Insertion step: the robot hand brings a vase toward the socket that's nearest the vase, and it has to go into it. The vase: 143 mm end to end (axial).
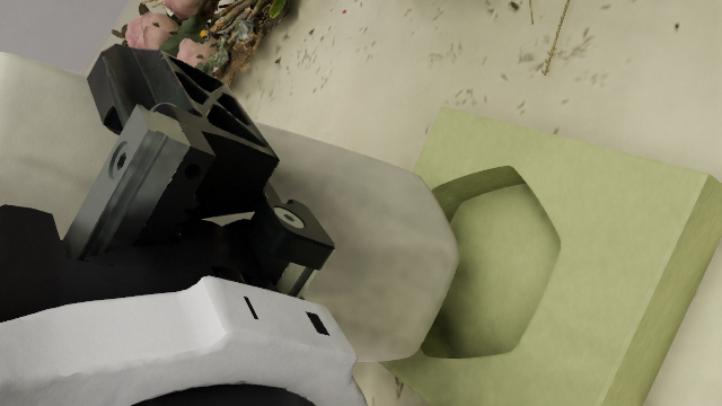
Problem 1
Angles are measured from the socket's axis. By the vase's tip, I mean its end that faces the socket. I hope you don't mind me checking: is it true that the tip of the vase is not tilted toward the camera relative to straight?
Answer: Yes
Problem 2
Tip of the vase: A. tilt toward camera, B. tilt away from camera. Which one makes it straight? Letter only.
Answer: A
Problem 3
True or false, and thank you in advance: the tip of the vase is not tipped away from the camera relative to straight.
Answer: False
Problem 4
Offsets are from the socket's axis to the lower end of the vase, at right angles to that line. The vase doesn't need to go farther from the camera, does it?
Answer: No, it doesn't.
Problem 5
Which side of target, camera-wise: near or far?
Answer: Far.
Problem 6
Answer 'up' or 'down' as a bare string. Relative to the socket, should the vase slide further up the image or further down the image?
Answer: up
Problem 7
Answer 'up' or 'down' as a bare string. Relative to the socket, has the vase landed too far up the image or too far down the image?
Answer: down
